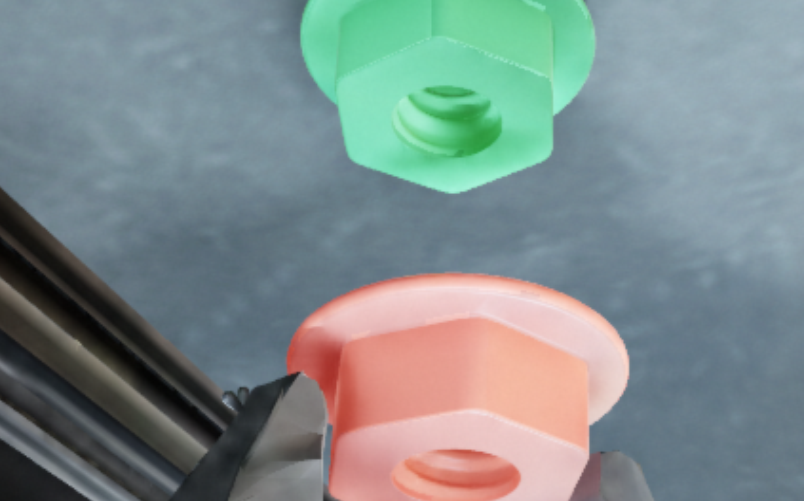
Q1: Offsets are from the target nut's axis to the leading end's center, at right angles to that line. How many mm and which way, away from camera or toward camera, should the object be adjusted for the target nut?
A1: 3 mm toward the camera.
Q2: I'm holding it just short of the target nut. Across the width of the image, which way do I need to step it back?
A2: To the left.
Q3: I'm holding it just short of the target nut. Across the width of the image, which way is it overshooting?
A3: To the right.
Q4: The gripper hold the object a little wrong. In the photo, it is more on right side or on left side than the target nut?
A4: Right side
